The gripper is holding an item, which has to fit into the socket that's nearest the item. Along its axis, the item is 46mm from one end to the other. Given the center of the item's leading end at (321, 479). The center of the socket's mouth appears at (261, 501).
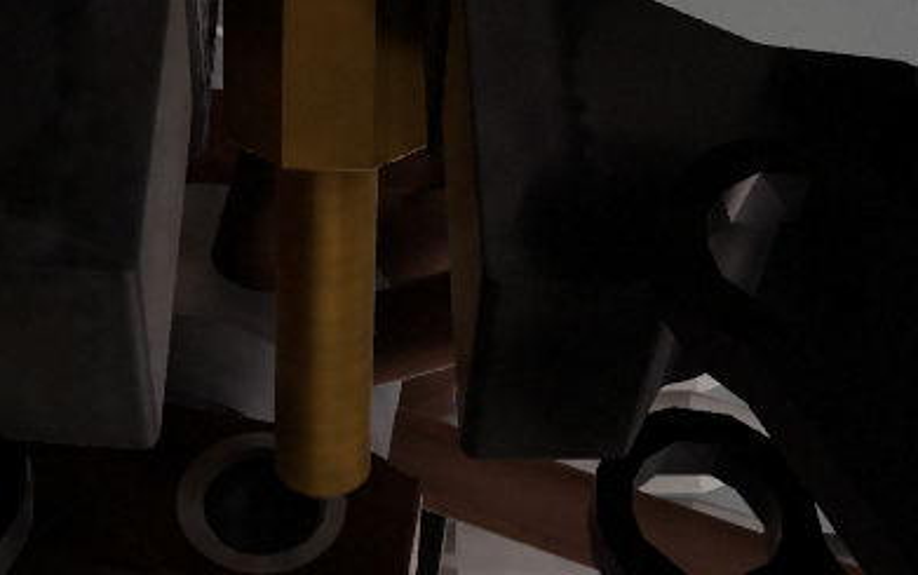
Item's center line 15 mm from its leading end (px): (326, 219)
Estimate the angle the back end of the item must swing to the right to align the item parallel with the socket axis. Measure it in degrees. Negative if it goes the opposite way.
-1
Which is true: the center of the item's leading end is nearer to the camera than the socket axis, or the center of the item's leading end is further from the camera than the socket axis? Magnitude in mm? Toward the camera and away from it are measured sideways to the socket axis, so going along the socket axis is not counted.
0.3 mm nearer
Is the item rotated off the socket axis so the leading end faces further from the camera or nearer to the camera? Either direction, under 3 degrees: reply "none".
Nearer
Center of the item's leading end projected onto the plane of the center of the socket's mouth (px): (322, 505)
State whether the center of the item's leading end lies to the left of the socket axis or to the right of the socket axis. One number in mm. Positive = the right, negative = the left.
3.2
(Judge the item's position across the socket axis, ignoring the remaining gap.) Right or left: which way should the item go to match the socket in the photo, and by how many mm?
Left, 3.2 mm
